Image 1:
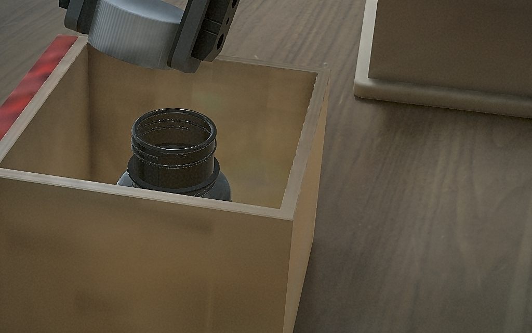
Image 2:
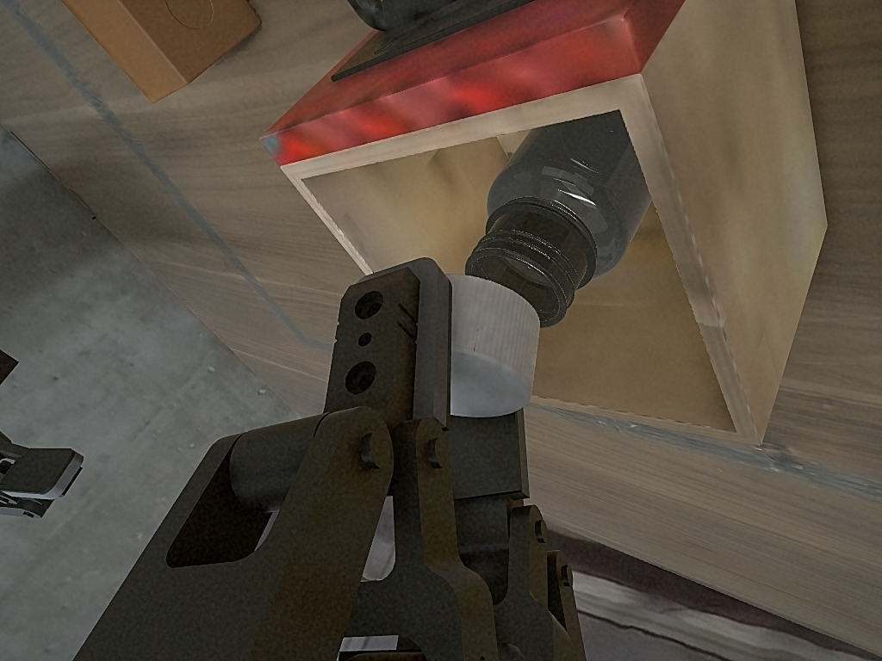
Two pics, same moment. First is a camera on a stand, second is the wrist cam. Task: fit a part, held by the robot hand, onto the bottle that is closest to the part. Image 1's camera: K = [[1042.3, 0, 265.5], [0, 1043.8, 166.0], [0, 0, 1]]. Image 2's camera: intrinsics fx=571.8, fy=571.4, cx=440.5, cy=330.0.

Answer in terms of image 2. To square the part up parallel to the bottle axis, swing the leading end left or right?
right
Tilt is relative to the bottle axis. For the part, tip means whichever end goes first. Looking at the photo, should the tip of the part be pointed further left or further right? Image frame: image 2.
It should be pointed further right.
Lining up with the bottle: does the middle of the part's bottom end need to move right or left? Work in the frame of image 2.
right
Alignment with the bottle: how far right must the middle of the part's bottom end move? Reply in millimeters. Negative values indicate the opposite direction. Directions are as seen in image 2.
7.3
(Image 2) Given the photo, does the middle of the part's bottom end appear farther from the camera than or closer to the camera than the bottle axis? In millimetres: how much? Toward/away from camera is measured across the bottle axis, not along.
18.7 mm closer
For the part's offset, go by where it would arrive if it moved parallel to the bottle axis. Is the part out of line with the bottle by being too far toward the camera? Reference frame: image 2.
Yes
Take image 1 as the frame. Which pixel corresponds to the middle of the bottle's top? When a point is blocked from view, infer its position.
[174, 128]
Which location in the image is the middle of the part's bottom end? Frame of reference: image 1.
[134, 52]
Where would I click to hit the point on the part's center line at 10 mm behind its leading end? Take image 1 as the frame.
[141, 27]
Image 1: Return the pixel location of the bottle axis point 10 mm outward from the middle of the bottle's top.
[174, 105]
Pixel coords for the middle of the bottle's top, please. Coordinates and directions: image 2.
[512, 292]
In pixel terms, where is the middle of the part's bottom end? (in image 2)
[463, 317]
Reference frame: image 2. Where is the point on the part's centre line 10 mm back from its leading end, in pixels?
[457, 353]
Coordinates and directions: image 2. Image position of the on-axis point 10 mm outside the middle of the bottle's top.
[496, 318]
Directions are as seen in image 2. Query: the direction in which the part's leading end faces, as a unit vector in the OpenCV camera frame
[0.18, -0.86, 0.48]
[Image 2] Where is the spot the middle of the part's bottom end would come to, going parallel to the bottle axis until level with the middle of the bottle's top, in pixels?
[510, 245]
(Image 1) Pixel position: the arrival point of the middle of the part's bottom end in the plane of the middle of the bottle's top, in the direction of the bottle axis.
[135, 110]
